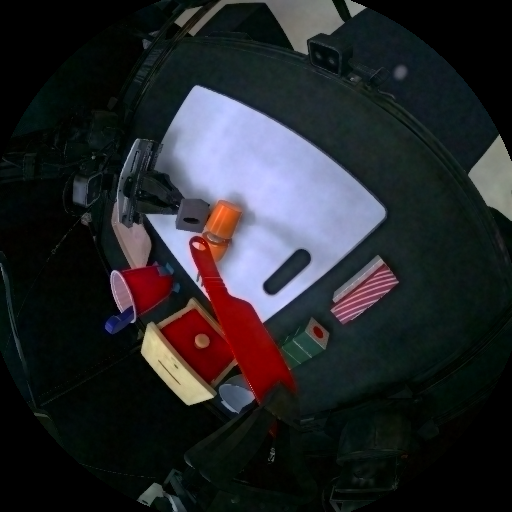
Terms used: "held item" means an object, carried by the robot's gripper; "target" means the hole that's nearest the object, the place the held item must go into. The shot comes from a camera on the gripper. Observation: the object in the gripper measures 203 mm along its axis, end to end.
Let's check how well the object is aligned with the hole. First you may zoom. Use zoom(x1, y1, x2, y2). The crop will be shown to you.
zoom(130, 180, 250, 300)
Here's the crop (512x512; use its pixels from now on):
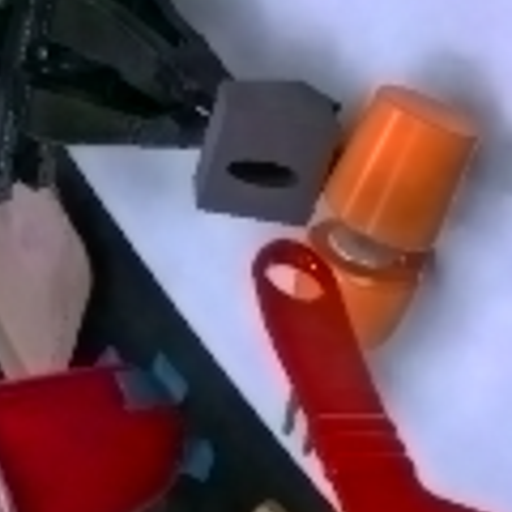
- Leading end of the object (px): (280, 246)
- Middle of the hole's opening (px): (263, 173)
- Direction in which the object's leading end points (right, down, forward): [-0.48, -0.67, 0.57]
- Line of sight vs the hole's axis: 28.6°
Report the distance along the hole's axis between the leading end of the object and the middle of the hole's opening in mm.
Can't tell exactly from this far: probably 34 to 61 mm. A closer look would settle it.
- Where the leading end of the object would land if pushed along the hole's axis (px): (259, 164)
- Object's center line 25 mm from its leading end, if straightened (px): (295, 302)
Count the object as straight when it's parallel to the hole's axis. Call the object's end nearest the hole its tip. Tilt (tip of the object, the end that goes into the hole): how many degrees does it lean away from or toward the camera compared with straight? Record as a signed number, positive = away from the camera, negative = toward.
-6.8°
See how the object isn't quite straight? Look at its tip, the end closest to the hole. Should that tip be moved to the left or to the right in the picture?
Right
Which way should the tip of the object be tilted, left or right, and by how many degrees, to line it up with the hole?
Right, 5.5 degrees
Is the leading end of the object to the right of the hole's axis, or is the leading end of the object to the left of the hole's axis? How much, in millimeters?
1 mm left
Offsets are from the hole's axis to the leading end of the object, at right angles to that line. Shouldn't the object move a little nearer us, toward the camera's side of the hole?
No
